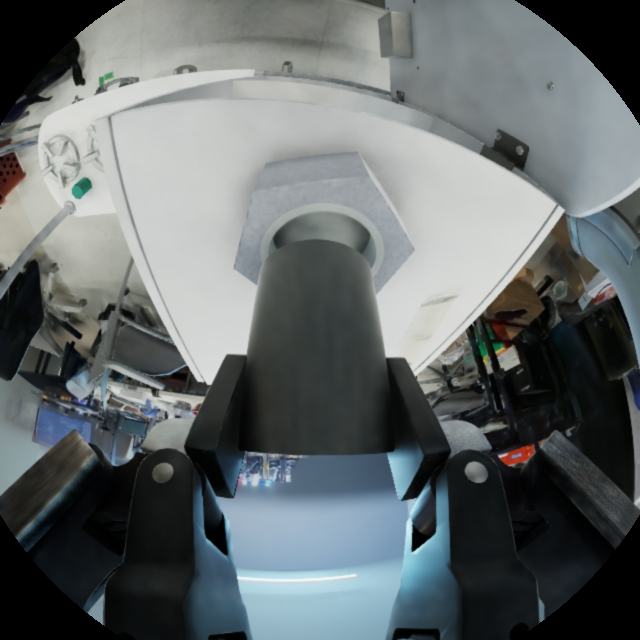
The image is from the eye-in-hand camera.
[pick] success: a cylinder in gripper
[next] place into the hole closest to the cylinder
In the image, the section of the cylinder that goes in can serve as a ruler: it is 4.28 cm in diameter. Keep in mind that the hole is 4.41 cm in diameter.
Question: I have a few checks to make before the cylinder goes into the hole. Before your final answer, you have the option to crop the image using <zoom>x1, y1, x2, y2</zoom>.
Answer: <zoom>80, 120, 460, 500</zoom>
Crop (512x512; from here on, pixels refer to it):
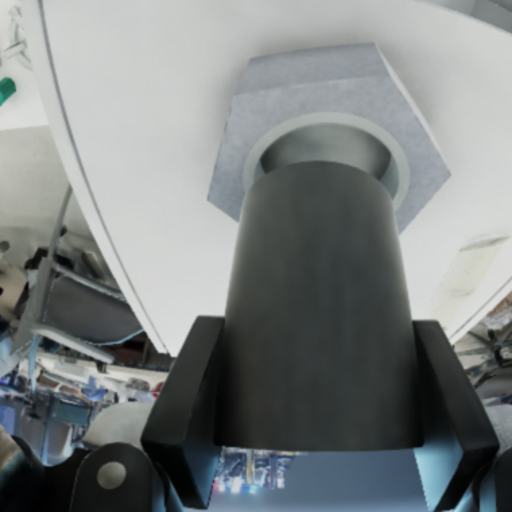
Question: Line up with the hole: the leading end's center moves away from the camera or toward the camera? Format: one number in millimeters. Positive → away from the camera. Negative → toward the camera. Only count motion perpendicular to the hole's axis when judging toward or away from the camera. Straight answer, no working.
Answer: -0.8
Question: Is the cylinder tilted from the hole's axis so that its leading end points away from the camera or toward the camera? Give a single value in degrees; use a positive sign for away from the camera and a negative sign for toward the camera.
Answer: -5
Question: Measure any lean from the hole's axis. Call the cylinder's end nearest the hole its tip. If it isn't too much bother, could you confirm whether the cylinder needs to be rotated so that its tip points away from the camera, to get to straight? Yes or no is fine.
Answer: Yes
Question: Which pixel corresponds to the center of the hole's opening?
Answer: (326, 185)
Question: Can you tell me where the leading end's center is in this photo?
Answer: (317, 214)
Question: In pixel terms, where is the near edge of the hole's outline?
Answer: (325, 122)
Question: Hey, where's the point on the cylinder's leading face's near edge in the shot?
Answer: (315, 157)
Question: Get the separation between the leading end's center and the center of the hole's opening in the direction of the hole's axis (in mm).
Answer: 11.3
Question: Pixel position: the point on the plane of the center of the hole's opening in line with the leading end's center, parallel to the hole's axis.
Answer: (317, 188)
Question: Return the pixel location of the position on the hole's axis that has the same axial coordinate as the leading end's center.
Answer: (327, 211)
